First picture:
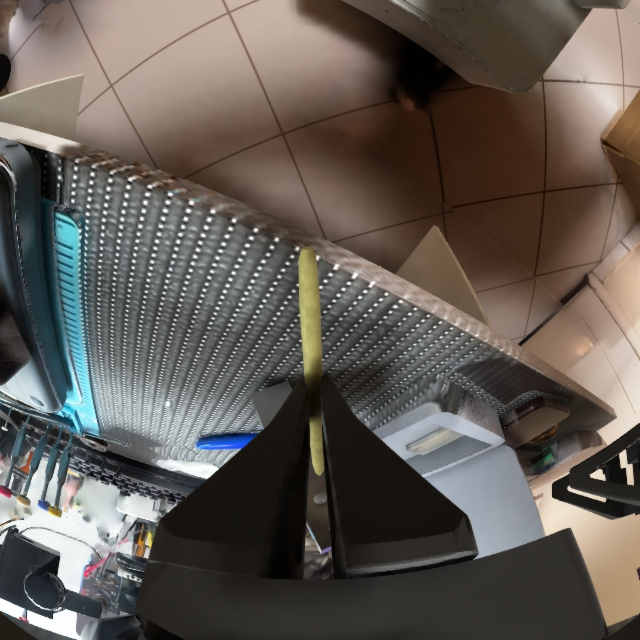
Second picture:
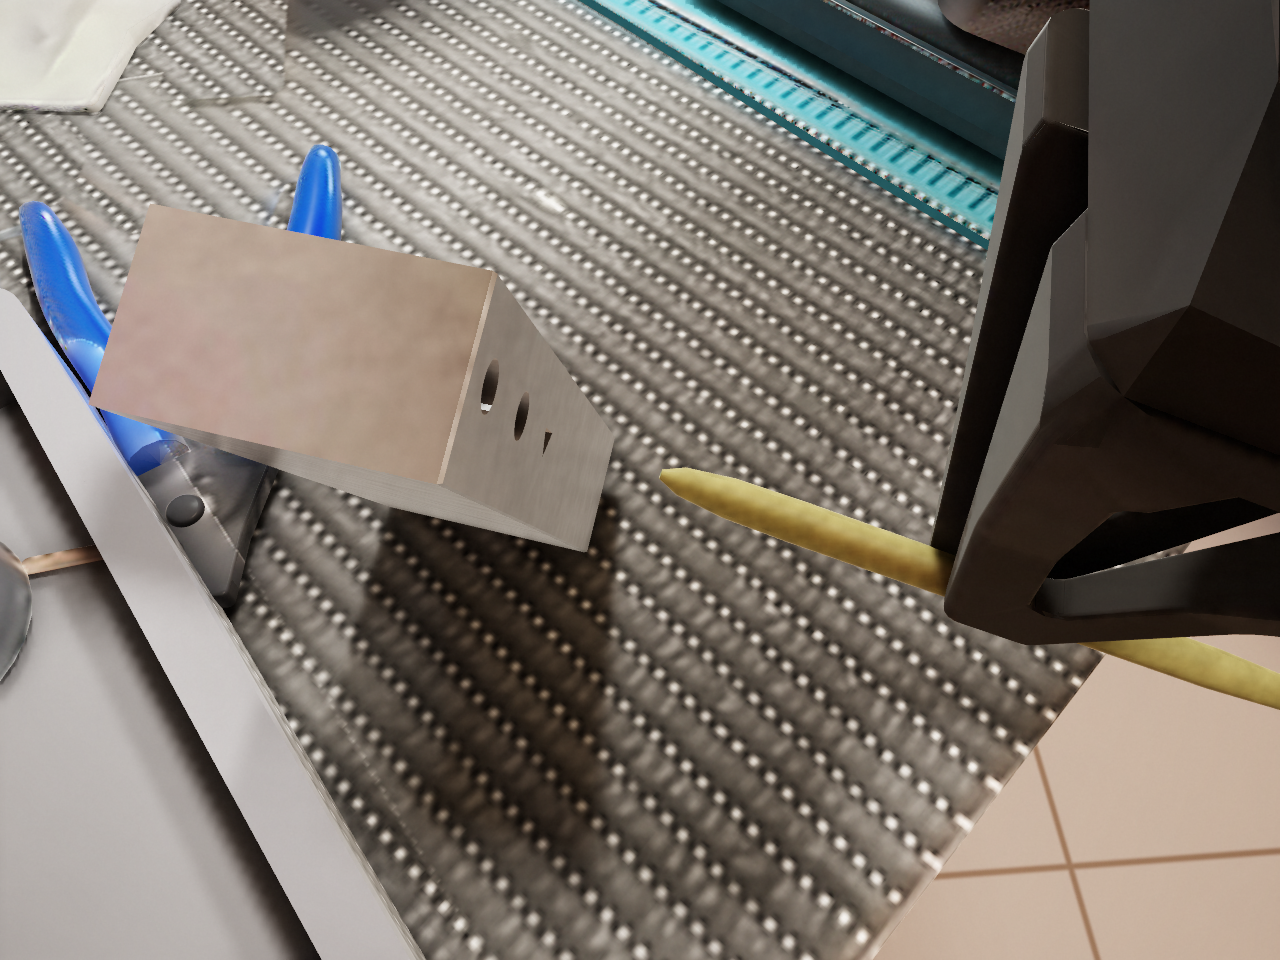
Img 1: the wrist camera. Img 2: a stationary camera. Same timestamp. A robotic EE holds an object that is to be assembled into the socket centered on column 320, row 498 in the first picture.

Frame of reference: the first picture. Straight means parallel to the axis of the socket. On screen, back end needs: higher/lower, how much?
Lower, 15.5°
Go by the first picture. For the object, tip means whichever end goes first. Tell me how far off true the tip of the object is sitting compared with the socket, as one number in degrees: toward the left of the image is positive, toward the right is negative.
-1.7°
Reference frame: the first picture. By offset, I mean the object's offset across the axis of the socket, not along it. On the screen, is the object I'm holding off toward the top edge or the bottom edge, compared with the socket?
top
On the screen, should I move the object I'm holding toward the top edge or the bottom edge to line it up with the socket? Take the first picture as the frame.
bottom
